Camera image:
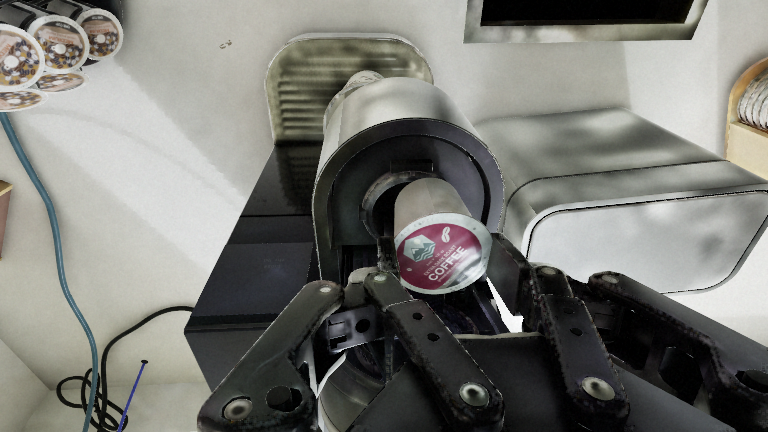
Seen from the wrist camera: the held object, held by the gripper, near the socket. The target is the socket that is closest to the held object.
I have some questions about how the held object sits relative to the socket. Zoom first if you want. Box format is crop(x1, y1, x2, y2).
crop(320, 100, 530, 310)
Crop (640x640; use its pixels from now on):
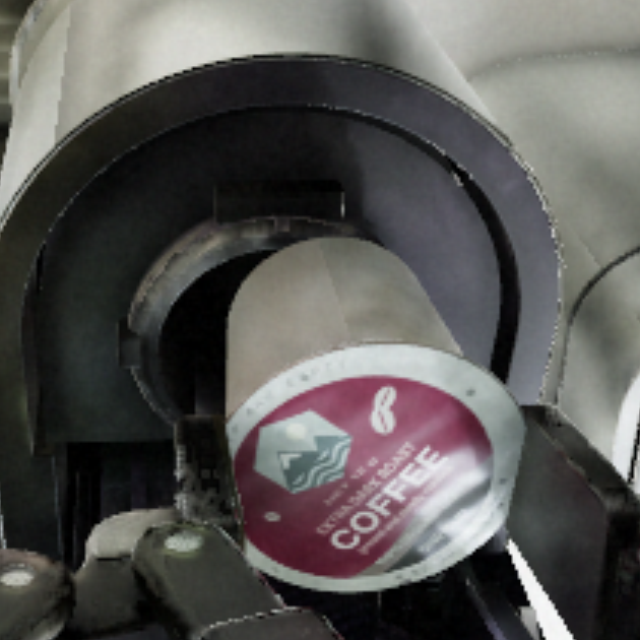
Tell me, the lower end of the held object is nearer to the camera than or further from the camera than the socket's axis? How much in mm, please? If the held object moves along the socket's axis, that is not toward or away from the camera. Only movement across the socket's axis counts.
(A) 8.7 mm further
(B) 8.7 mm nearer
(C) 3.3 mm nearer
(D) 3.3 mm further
B
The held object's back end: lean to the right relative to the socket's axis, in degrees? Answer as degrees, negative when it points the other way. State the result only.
-1
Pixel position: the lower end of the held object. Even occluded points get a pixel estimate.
[325, 322]
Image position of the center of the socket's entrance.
[274, 351]
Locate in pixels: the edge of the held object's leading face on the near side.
[306, 237]
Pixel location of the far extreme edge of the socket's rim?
[297, 439]
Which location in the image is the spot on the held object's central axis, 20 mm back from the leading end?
[342, 384]
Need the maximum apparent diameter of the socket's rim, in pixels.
233
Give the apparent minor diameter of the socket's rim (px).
190
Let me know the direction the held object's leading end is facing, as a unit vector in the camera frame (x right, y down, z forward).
[-0.05, -0.56, 0.83]
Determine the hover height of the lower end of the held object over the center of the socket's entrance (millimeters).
7.2
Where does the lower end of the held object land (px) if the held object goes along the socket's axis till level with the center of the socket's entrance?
[320, 302]
